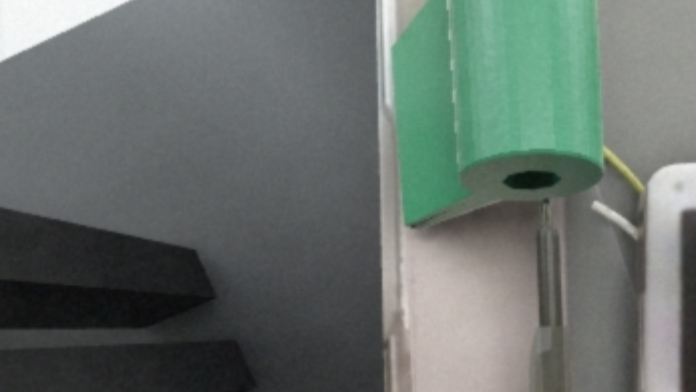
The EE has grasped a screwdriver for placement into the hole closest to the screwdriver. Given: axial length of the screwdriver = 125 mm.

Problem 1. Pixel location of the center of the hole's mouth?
(531, 180)
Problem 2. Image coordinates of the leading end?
(545, 194)
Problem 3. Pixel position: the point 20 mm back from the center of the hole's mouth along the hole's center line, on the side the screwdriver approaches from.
(536, 272)
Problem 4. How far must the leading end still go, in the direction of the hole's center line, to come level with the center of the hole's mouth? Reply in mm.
2.1 mm
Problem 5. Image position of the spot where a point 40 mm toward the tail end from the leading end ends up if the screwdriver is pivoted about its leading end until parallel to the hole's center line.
(554, 369)
